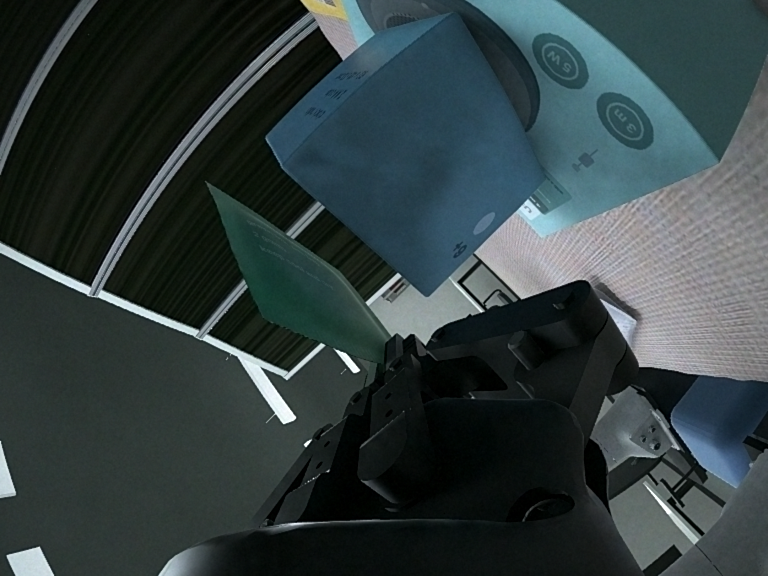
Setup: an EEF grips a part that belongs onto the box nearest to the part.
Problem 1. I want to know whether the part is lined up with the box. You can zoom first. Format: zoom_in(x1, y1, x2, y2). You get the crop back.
zoom_in(230, 110, 550, 430)
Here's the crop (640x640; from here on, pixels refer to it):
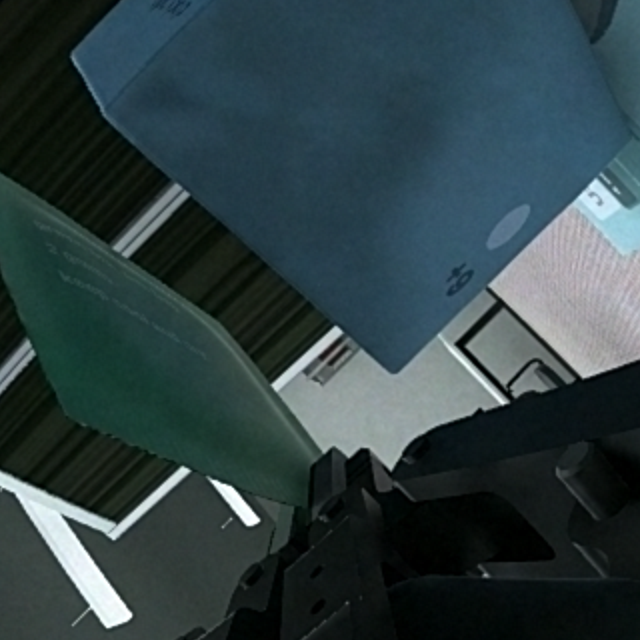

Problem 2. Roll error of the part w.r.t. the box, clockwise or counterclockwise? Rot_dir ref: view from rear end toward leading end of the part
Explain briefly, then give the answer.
Across its leading end, its midline runs from (57, 262) to (273, 394)
Matched to the box, that would run from (51, 244) to (286, 412)
So it's rolled about 12° clockwise
Final answer: Clockwise

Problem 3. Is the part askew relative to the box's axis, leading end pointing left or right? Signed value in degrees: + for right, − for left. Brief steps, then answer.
Leading end at (182, 339)
10 mm back along its center line: (152, 371)
If it were straight, that would be at (152, 371)
The difference has a component of 0.2 px right
At about 4.55 px/mm, that's 0.2 / 4.55 = 0.0 mm
Its rear end leans asin(0.0 / 10) = 0° that way
Final answer: 0
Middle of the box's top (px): (220, 206)
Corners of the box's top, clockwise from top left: (65, 55), (283, 253), (396, 382), (100, 118)
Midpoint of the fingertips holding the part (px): (341, 507)
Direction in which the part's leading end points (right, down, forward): [0.70, -0.70, -0.12]
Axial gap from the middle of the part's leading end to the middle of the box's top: 25.8 mm
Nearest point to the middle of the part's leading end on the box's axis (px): (142, 289)
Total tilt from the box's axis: 0°
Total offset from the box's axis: 16.6 mm
